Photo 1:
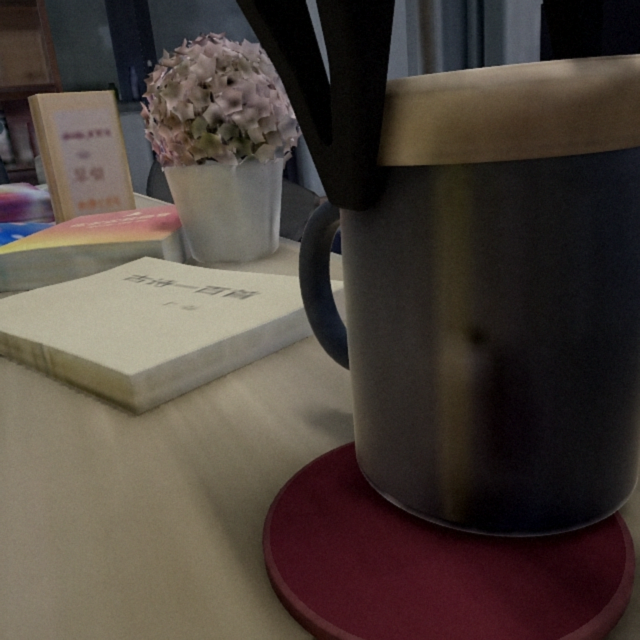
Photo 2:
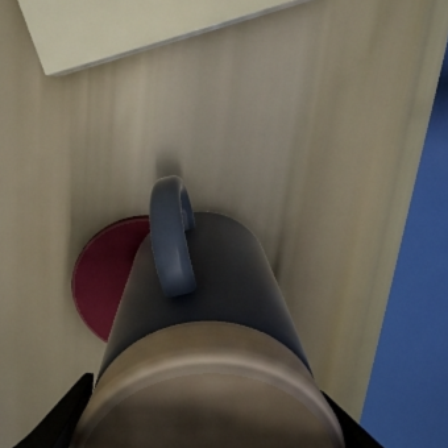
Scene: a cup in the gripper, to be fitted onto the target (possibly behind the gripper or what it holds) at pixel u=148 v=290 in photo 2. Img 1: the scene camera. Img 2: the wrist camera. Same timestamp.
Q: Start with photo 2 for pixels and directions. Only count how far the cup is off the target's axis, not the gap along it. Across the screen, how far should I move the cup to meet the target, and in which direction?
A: 30 mm to the left

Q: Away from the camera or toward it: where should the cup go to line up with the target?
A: Away from it
